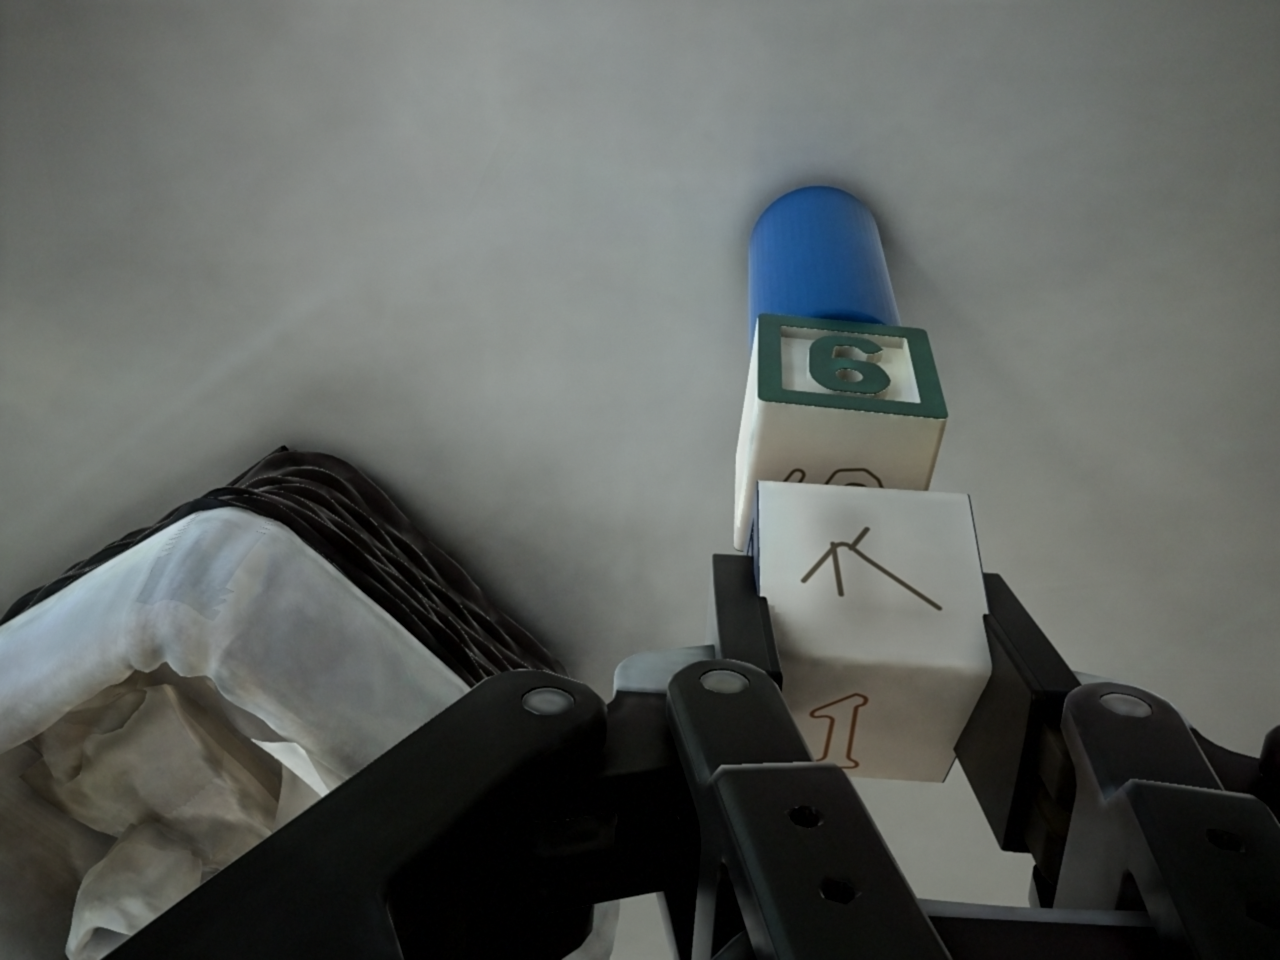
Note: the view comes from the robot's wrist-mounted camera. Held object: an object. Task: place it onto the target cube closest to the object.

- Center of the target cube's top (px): (836, 488)
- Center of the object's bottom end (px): (844, 549)
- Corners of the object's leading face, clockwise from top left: (756, 476), (969, 490), (921, 614), (733, 602)
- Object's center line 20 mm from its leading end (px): (855, 660)
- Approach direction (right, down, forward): [0.08, -0.58, 0.81]
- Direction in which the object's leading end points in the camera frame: [0.04, -0.74, 0.67]
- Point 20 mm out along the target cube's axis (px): (844, 568)
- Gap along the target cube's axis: 14 mm
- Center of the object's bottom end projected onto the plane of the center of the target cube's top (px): (838, 496)
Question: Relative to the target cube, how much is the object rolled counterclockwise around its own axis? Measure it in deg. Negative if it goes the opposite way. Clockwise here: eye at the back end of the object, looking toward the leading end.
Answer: 1
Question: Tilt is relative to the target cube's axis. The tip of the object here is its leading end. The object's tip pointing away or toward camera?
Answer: toward
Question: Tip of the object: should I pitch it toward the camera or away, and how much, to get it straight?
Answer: Away, 12°
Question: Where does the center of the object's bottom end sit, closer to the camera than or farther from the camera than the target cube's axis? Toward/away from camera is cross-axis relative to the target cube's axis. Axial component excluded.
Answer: Farther
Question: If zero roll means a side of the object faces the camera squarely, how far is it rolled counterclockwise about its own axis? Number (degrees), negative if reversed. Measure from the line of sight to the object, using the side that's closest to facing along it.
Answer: -14
